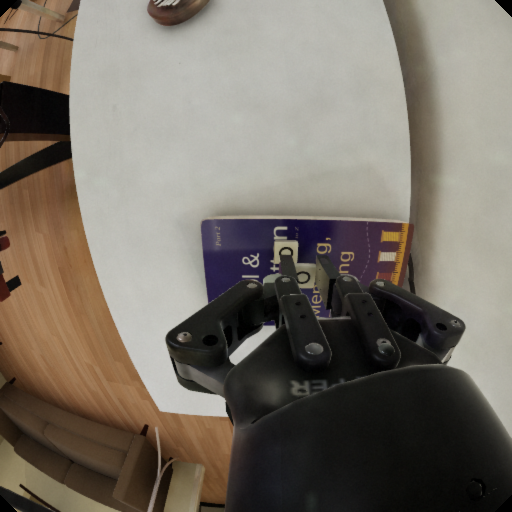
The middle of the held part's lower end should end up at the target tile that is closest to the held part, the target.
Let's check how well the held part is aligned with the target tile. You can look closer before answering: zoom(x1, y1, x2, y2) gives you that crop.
zoom(260, 220, 360, 320)
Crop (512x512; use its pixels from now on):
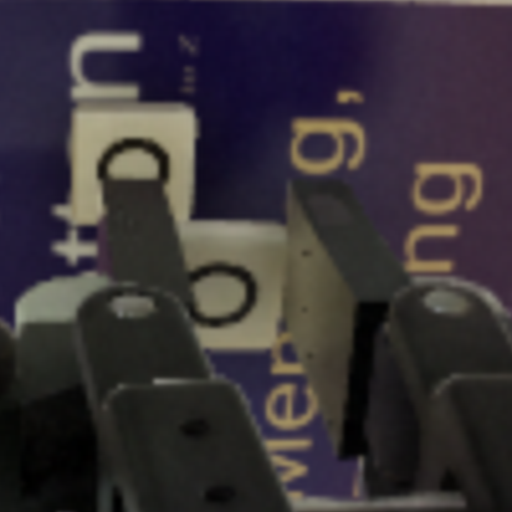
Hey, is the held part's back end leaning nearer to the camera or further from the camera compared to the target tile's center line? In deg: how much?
Hard to tell from this view: somewhere between 2° nearer and 26° further. I'd look again from closer, or from another side.
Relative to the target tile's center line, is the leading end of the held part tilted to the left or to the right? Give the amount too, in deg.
Unclear from this view: probably between 11° left and 17° right. A closer look or another angle would help.
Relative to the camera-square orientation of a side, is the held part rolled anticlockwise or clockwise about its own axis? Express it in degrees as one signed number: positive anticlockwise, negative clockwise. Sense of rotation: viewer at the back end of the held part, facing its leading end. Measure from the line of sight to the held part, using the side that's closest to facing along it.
-18
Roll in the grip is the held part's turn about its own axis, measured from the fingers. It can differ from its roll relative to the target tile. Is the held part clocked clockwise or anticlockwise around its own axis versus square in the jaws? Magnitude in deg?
clockwise, 1°
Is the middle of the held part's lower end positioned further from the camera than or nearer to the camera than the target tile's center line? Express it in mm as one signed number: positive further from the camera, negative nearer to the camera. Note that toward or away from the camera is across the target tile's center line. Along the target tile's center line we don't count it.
11
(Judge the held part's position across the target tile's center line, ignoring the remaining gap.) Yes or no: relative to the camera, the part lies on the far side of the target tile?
Yes
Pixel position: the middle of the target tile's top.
[134, 169]
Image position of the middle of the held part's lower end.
[213, 279]
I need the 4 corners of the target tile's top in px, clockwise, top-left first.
[73, 110], [198, 111], [191, 226], [71, 226]
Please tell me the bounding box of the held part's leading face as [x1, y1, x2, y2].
[142, 219, 287, 335]
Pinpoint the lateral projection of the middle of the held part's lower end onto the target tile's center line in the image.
[149, 224]
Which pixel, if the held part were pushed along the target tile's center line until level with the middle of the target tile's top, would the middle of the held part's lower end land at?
[192, 220]
